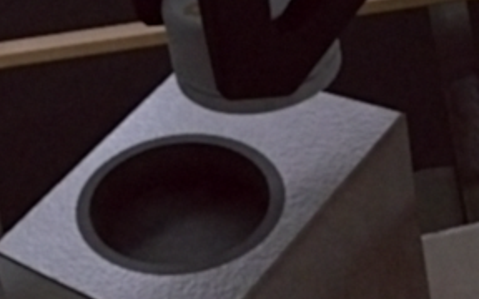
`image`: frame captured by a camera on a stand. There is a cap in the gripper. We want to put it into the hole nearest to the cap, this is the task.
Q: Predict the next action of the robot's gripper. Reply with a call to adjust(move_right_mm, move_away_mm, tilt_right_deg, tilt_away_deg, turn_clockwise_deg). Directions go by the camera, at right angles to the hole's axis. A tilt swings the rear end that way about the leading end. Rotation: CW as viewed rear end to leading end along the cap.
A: adjust(-20.7, -9.8, 1, -1, 0)
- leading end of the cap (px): (256,67)
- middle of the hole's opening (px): (176,199)
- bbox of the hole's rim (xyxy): [89, 142, 270, 264]
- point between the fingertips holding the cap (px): (210,57)
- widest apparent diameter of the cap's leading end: 166 px
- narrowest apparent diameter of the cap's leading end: 91 px
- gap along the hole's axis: 22 mm
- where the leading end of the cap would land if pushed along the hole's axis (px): (272,152)
